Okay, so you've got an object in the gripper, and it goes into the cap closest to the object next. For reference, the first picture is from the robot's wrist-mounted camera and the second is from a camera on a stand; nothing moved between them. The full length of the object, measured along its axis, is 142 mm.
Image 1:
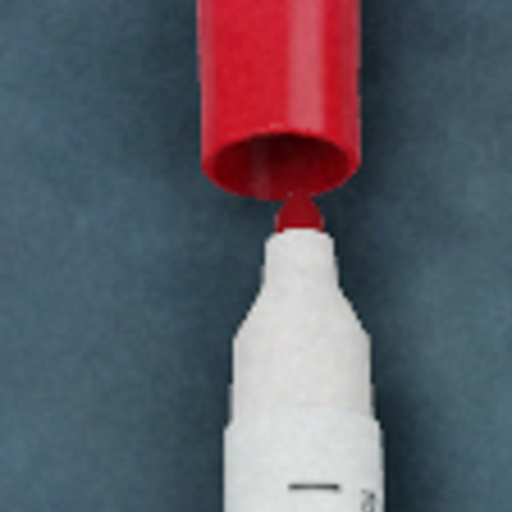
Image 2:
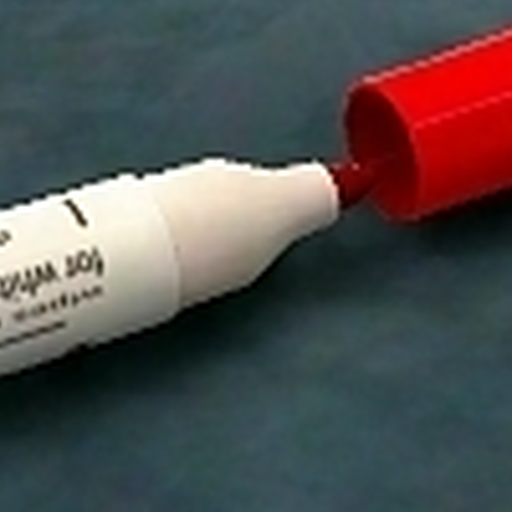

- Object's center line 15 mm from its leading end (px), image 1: (300, 325)
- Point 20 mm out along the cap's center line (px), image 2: (215, 207)
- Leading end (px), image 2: (372, 177)
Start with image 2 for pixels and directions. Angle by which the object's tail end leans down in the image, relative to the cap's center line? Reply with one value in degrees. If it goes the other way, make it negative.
-1
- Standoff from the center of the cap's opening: 0.0023 m
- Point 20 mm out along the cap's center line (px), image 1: (284, 346)
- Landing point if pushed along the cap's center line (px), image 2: (390, 171)
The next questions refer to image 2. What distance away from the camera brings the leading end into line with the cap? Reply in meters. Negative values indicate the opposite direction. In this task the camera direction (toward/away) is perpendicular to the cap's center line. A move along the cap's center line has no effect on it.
0.0006
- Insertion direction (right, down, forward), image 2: [0.87, -0.19, 0.45]
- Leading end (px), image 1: (299, 192)
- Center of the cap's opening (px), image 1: (280, 166)
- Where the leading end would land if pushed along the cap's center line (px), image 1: (298, 173)
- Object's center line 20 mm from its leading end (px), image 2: (202, 230)
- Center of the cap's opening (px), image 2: (381, 151)
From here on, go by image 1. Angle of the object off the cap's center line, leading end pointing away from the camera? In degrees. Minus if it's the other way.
1
